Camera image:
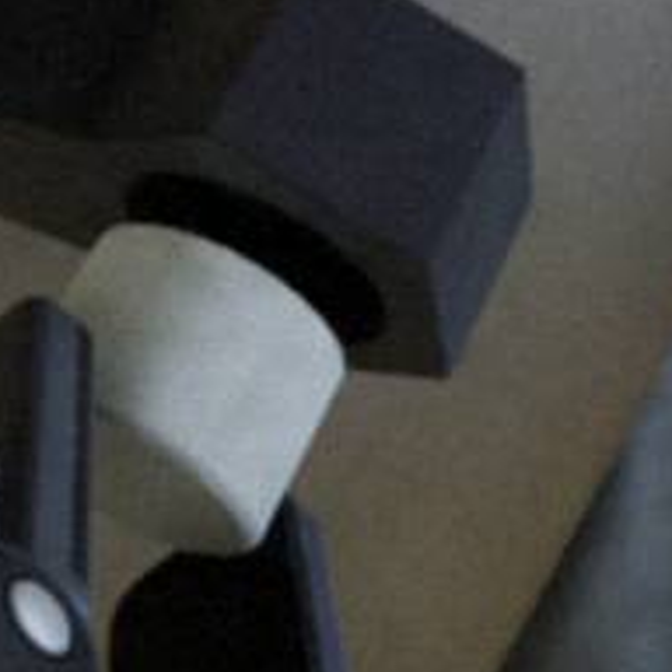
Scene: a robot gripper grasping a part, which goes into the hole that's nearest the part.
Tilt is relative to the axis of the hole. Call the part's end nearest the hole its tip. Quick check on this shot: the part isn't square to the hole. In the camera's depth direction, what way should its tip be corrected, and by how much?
Toward the camera, 4°
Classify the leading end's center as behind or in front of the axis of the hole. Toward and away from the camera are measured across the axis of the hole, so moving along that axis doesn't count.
In front
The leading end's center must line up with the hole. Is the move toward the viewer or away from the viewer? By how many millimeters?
8.7 mm away
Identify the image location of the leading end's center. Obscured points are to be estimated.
x=216, y=312
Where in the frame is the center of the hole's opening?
x=251, y=262
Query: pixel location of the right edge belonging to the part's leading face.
x=338, y=382
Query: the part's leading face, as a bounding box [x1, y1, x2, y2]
[96, 224, 344, 394]
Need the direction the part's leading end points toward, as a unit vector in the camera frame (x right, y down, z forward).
[0.47, -0.73, 0.49]
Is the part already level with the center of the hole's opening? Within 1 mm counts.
No
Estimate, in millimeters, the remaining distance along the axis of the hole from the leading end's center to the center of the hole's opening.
9.7 mm
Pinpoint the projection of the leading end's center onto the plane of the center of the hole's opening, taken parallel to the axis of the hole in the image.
x=262, y=229
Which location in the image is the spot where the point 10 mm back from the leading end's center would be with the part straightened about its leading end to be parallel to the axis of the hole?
x=166, y=403
